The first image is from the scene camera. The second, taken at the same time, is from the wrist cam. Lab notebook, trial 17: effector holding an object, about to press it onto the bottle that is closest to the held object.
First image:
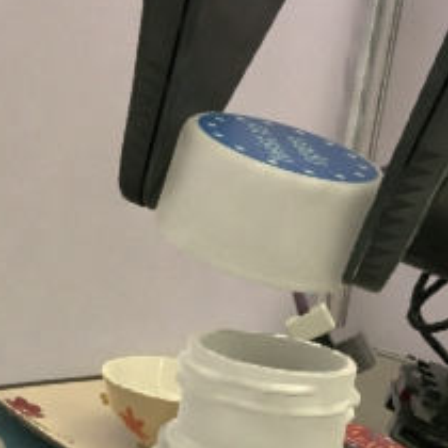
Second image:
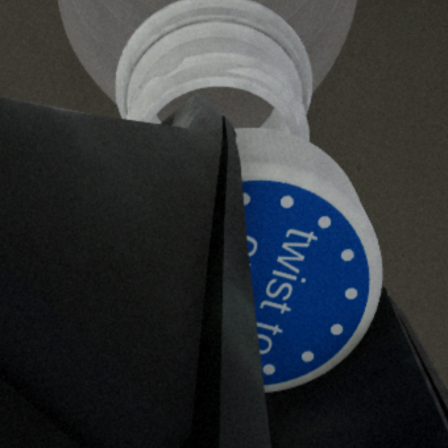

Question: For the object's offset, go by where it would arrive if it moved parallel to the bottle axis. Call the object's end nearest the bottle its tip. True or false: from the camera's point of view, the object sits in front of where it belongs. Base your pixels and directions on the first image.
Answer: False

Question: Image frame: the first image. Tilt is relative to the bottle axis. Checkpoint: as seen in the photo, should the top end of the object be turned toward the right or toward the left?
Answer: left

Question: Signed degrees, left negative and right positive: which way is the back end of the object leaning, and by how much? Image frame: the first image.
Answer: +10°

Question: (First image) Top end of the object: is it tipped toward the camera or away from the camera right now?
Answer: toward

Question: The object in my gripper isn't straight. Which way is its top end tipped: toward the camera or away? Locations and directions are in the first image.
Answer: Toward the camera.

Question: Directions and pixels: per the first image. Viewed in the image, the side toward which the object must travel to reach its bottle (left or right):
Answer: Right
